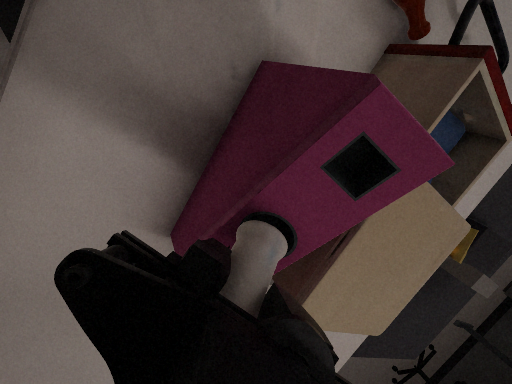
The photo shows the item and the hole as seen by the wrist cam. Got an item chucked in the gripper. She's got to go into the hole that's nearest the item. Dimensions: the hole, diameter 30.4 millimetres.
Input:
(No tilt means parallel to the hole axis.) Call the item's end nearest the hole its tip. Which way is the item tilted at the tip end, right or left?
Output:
Right
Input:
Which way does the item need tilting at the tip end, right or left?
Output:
Left
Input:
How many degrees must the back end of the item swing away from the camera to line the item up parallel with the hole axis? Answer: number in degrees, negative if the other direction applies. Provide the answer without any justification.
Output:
-8
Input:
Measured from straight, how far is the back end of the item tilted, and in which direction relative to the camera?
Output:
8°, away from the camera
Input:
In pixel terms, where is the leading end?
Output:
[262, 239]
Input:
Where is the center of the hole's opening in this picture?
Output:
[267, 236]
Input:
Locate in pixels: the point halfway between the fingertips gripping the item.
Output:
[238, 284]
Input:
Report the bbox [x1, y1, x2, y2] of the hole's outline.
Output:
[242, 214, 294, 256]
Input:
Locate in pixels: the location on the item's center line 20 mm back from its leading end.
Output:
[248, 268]
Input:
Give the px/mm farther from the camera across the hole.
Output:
1.3
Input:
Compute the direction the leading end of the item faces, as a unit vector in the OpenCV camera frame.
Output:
[0.35, -0.58, 0.74]
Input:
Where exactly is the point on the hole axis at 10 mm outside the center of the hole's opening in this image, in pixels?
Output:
[263, 248]
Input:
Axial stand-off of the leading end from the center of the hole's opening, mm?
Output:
4.2 mm
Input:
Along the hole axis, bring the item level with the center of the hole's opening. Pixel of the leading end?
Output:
[263, 235]
